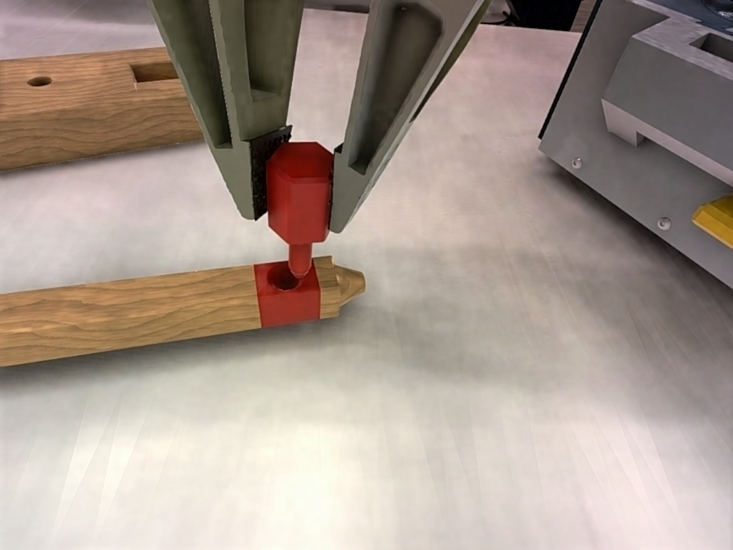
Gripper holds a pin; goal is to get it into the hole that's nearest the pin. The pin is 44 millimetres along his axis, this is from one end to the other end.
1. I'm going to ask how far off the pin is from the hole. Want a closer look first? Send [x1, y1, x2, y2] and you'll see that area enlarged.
[240, 200, 380, 340]
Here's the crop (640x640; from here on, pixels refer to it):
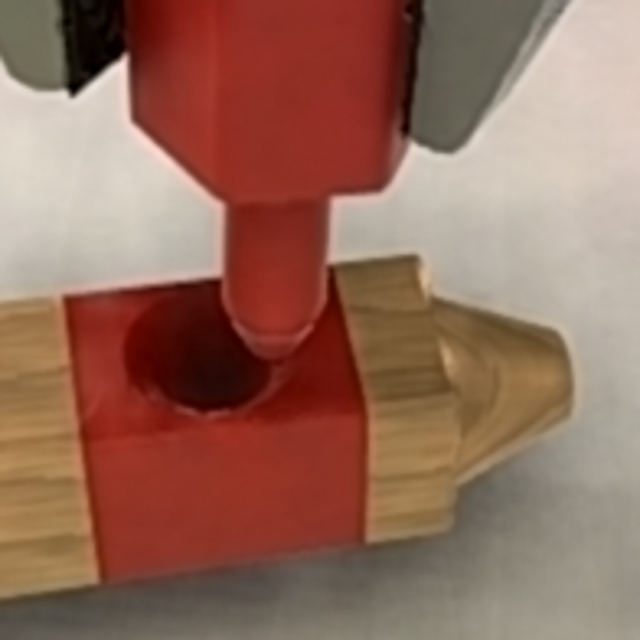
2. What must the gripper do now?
Tilt the pin's back end 2.8° left and 2.2° farther from the camera, pivoting on its bottom. Shift the pin 4 mm left and 3 mm farther from the camera. Then guide it straight in.
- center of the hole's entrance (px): (211, 348)
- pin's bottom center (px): (271, 345)
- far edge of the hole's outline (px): (210, 291)
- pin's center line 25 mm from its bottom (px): (283, 78)
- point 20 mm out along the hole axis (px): (198, 139)
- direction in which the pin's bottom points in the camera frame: [-0.14, 0.65, 0.74]
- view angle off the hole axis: 42.9°
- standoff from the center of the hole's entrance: 3 mm
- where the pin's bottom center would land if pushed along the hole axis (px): (272, 376)
